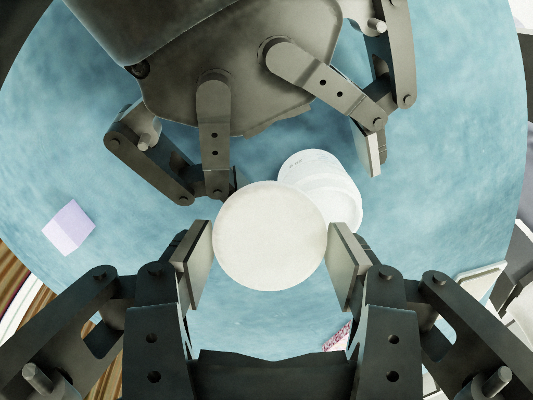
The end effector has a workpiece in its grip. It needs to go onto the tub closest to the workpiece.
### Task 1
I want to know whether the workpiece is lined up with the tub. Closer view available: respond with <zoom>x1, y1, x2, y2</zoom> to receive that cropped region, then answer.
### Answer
<zoom>100, 50, 430, 380</zoom>
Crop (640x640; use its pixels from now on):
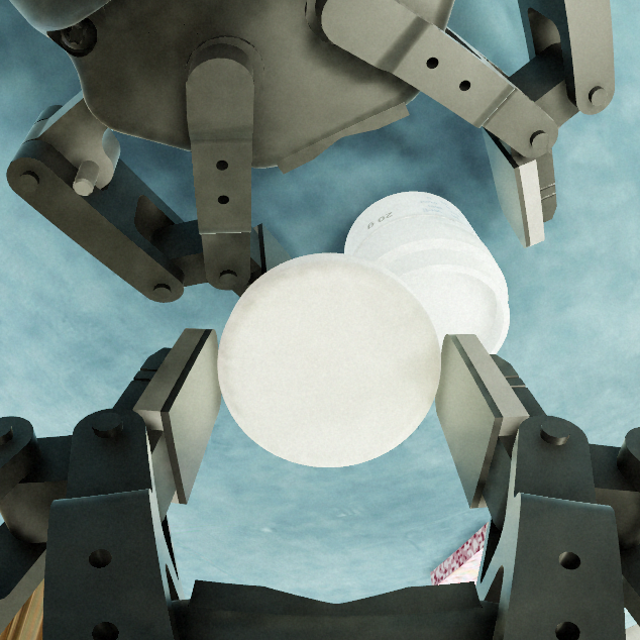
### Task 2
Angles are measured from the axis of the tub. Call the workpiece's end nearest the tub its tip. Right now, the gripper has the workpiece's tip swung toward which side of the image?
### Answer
Left
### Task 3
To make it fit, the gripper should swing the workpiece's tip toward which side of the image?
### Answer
Right
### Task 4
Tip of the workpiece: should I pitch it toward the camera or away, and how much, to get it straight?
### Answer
Toward, 19°
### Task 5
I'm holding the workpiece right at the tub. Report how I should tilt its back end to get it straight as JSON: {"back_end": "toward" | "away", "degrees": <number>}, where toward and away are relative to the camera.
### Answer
{"back_end": "away", "degrees": 19}
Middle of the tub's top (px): [435, 333]
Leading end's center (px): [329, 358]
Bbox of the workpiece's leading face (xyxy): [223, 252, 433, 447]
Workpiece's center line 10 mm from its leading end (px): [329, 374]
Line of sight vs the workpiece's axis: 22°
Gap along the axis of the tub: 9.2 mm
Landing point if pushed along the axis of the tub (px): [328, 336]
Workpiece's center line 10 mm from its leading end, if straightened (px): [329, 385]
